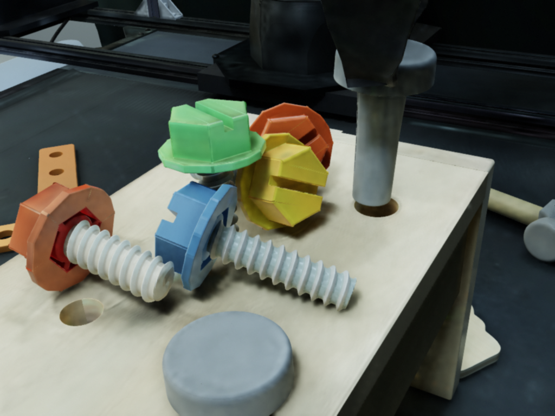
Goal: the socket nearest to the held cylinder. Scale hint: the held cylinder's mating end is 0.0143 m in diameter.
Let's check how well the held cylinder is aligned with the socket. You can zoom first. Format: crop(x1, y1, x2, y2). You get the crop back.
crop(250, 60, 470, 280)
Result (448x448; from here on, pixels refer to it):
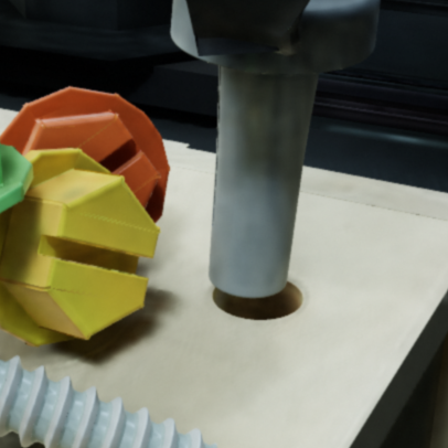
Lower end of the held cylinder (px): (247, 279)
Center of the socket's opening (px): (257, 296)
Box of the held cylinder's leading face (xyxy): [208, 259, 286, 299]
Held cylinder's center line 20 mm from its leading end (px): (257, 178)
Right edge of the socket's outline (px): (303, 298)
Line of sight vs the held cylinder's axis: 60°
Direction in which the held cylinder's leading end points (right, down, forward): [-0.01, 0.85, 0.52]
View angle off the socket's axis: 60°
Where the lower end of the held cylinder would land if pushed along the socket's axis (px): (246, 295)
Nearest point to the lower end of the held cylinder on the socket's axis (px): (258, 279)
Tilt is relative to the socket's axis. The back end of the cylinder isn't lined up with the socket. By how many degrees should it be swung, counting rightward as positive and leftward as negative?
-3°
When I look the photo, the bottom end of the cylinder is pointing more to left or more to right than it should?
left
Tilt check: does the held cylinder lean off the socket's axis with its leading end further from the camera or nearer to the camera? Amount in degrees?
0°
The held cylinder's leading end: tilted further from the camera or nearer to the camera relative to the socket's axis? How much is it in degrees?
0°
